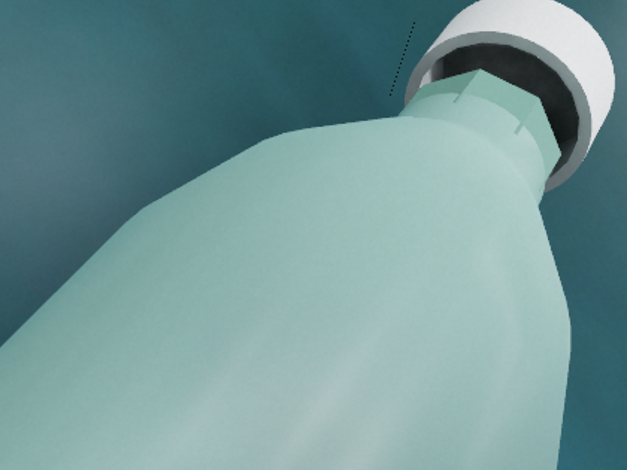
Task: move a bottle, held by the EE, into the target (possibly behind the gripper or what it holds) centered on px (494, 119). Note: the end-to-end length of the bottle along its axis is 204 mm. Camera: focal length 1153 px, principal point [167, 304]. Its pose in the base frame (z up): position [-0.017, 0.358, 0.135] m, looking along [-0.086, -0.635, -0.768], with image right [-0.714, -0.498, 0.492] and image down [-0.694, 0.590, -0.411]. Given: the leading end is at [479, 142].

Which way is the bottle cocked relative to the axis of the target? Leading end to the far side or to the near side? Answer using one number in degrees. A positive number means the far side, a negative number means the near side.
1
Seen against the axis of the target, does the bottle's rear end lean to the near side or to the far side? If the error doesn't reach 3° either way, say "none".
none
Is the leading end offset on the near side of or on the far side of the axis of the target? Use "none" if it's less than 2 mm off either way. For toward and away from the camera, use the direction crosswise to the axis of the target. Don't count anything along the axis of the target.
none
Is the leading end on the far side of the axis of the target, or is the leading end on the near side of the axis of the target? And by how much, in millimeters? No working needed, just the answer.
near side, 1 mm
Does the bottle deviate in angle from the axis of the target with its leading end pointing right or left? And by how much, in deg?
right, 1°
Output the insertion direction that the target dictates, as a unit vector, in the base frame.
[0.00, -1.00, 0.00]
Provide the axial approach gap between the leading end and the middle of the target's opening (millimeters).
8 mm
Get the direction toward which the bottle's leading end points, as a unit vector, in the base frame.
[-0.02, -1.00, -0.01]
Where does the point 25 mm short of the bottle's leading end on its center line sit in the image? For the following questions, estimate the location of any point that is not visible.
[420, 227]
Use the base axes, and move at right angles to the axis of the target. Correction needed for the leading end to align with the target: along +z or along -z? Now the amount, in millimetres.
0 mm
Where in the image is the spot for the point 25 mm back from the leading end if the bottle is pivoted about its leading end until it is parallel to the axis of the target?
[421, 231]
